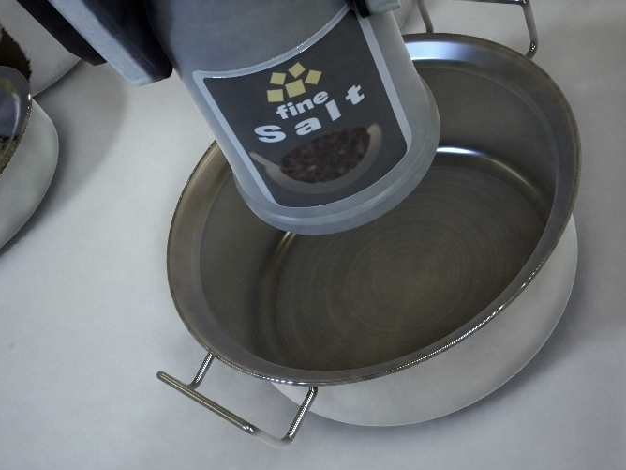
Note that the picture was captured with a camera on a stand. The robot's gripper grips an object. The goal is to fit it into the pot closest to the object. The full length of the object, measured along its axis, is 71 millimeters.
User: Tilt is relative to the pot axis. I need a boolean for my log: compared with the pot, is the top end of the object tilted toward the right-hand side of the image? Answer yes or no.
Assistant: yes

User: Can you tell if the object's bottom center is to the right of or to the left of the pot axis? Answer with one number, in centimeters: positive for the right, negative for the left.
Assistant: 0.1

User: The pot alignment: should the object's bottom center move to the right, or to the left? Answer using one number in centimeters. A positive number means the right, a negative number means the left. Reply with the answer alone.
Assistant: -0.1

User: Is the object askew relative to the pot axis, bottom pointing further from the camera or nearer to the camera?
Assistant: Further

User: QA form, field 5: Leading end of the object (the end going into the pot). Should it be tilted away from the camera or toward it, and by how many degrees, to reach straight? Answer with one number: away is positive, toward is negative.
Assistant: -5°

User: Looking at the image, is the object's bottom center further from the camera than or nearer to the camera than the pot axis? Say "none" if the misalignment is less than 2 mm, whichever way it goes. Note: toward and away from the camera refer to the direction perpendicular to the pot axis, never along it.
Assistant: Nearer

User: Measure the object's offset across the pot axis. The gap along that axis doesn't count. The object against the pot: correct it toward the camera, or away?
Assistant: away

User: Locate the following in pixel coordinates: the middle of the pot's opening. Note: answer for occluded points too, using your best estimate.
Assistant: (351, 188)

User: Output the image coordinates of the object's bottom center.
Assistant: (336, 149)

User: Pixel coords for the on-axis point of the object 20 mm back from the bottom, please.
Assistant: (305, 86)

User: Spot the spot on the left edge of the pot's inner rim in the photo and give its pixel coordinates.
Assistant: (175, 292)

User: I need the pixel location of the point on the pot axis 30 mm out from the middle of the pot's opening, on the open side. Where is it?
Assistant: (299, 99)

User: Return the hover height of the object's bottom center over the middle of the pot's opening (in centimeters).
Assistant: 1.7

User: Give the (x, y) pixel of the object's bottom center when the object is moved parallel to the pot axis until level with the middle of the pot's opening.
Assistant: (364, 197)

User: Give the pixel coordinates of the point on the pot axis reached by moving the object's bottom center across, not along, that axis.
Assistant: (323, 140)

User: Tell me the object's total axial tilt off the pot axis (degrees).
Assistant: 5
